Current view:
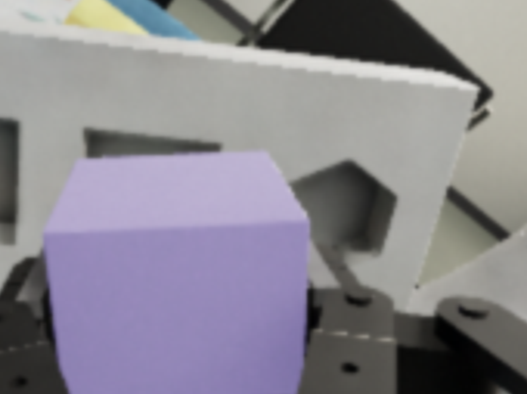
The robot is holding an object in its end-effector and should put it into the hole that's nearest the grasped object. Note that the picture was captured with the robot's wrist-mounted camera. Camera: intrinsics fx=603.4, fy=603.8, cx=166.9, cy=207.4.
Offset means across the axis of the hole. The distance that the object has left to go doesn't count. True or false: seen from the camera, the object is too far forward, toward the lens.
True
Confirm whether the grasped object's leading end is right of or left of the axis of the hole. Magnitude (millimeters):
Right, 9.5 mm
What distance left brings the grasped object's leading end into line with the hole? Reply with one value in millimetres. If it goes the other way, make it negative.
9.5
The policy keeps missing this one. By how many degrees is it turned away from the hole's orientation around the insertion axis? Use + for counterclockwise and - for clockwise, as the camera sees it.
9°
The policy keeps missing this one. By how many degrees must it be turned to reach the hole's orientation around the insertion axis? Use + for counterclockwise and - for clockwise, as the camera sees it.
-9°
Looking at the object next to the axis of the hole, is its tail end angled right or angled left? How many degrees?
0°
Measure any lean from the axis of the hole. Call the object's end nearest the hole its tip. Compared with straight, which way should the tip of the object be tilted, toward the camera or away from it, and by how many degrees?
Toward the camera, 2°
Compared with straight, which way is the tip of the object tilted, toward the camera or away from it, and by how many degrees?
Away from the camera, 2°
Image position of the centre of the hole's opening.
(145,199)
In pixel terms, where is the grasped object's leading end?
(175,241)
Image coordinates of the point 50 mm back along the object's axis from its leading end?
(180,341)
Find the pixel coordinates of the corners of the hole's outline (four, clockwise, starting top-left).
(83,127), (222,143), (202,265), (74,252)
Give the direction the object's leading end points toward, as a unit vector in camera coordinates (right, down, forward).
[-0.01, -0.35, 0.94]
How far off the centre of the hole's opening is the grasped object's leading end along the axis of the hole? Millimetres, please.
Can't tell exactly at this size: probably 57 to 81 mm. A closer look would help.
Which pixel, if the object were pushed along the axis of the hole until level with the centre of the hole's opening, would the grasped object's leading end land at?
(171,168)
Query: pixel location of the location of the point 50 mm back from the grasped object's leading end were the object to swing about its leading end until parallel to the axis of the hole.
(181,349)
